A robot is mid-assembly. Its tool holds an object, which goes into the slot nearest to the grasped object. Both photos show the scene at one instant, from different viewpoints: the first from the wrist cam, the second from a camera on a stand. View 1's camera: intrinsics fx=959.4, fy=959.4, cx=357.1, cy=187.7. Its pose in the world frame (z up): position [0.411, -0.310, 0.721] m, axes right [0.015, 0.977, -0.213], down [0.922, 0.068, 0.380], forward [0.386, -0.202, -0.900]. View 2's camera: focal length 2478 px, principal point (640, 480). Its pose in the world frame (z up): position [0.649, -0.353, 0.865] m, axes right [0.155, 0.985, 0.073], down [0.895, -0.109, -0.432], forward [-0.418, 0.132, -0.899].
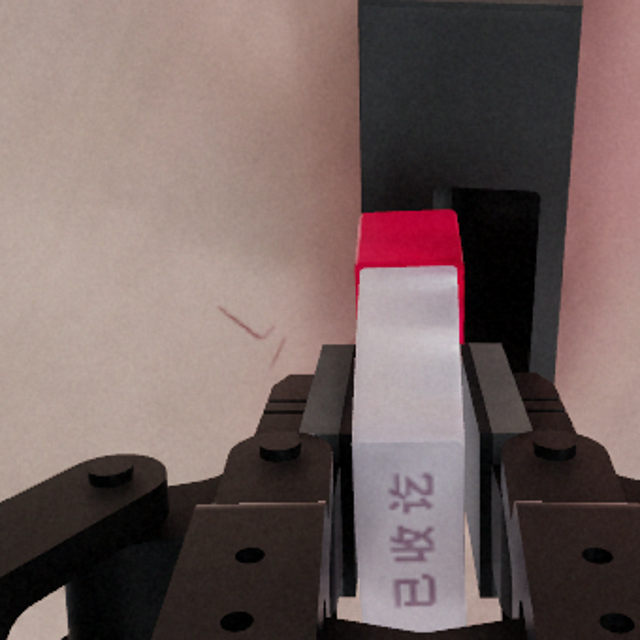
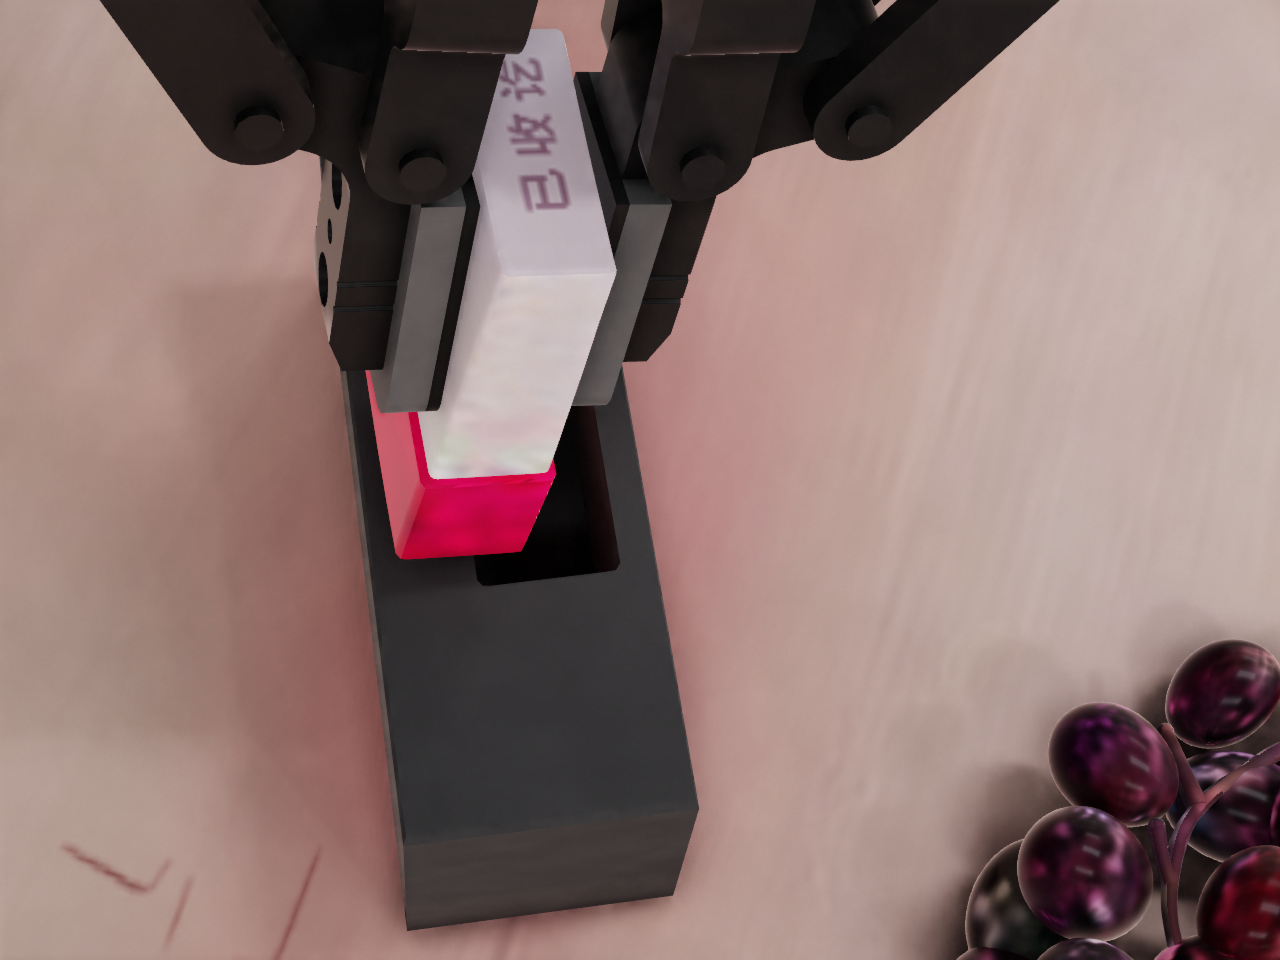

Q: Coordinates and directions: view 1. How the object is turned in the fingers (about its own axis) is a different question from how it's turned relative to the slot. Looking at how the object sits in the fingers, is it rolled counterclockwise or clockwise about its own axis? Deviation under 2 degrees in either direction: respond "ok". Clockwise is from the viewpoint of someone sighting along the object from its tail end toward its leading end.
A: ok

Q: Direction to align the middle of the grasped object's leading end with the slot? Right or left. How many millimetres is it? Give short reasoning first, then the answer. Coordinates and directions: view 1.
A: Leading end at (409, 303), slot at (482, 285)
Gap along the axis ≈ 8.8 mm
Pushed straight in, it lands at (417, 281)
Its miss has a component of 64.1 px left
Scale that way ≈ 5.22 px/mm
Offset = 64.1 / 5.22 = 12.3 mm
Answer: 12.3 mm right

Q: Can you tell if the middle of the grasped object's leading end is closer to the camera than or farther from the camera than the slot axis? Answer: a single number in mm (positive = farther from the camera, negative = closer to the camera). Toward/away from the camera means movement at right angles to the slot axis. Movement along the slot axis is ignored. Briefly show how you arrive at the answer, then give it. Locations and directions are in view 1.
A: View 1: leading end at (409, 303), slot at (482, 285)
View 2: leading end at (438, 430), slot at (529, 445)
Let g be the gap along the axis, d the offset away from view 1's camera, and s the offset to the right in view 1
s ≈ -12.3 mm
In view 1 it looks 6.2 mm out along the axis: 0.48 g + 0.88 d + 0.06 s = 6.2
In view 2 it looks 1.2 mm out along the axis: 0.45 g - 0.9 d - 0.01 s = 1.2
Solving: g = 8.7 mm, d = 3.1 mm
Answer: 3.1

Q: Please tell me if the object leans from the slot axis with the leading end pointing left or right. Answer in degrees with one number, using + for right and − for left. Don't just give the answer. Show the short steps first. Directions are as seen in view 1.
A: Leading end at (409, 303)
50 mm back along its center line: (412, 477)
If it were straight, that would be at (350, 479)
The difference has a component of 59.3 px right
At about 7.26 px/mm, that's 59.3 / 7.26 = 8.2 mm
Its tail end leans asin(8.2 / 50) = 9° that way, so its leading end points left
Answer: -9

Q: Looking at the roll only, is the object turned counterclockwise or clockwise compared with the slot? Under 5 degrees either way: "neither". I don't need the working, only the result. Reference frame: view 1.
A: neither

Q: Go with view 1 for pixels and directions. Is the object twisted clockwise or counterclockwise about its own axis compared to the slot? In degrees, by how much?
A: 2 degrees counterclockwise

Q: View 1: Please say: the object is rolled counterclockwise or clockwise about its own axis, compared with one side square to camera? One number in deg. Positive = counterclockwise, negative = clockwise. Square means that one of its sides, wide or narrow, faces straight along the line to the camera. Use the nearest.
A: 0

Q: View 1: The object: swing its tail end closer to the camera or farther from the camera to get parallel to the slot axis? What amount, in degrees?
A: 3 degrees farther

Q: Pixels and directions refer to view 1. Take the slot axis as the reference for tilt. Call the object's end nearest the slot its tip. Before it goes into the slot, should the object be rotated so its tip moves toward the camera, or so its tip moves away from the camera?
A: It should be rotated so its tip moves toward the camera.
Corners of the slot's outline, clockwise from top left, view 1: (433, 184), (540, 192), (528, 379), (430, 368)
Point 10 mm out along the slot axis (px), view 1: (477, 310)
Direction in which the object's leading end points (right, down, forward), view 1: [0.04, -0.37, 0.93]
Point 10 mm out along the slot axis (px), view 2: (531, 412)
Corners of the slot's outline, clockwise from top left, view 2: (441, 326), (578, 312), (621, 570), (477, 587)
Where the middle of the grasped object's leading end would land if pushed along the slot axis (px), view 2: (438, 459)
